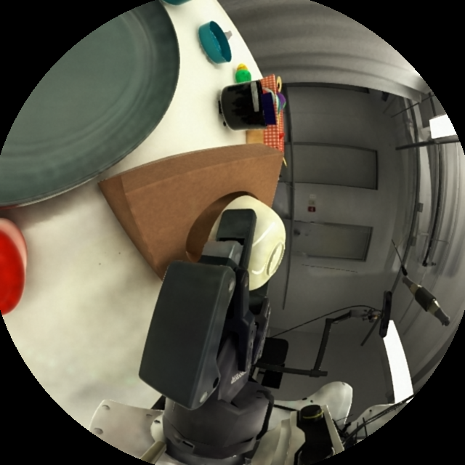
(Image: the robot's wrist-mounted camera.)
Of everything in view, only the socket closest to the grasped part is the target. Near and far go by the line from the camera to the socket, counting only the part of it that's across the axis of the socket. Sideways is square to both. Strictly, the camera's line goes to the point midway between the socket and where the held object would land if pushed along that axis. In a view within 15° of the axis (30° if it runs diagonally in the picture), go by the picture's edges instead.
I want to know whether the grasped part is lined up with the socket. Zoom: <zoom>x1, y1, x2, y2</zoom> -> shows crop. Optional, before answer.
<zoom>140, 130, 310, 300</zoom>
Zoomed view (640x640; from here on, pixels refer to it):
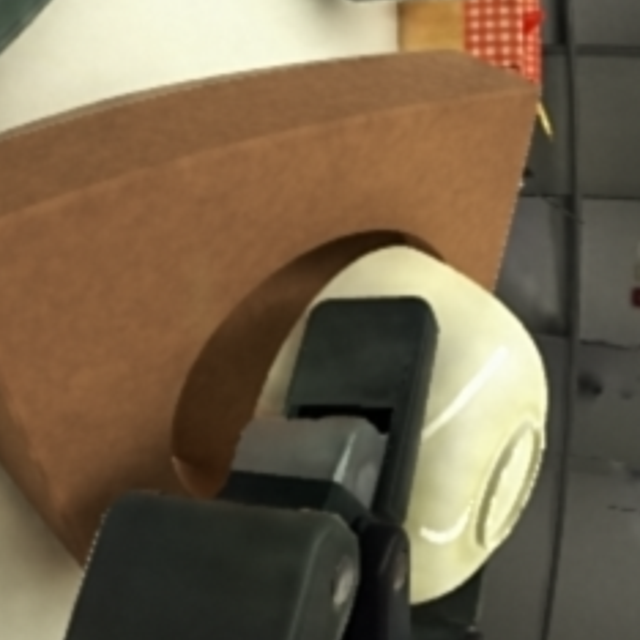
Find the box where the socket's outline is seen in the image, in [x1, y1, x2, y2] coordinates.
[172, 229, 453, 511]
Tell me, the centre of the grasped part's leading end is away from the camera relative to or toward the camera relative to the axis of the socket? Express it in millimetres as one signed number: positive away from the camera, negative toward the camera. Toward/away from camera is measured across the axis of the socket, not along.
-0.3
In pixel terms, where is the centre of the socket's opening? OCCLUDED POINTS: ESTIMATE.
(328, 387)
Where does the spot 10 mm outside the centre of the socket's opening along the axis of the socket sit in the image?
(353, 413)
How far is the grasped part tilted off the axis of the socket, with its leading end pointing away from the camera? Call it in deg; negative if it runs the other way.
+1
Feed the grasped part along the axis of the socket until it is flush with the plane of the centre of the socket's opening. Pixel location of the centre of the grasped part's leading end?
(328, 385)
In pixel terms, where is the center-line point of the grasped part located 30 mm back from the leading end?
(482, 473)
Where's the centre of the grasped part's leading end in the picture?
(365, 424)
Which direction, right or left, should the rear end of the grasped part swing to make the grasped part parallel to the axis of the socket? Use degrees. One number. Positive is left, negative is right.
+20
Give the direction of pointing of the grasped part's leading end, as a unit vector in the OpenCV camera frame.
[-0.80, -0.32, 0.51]
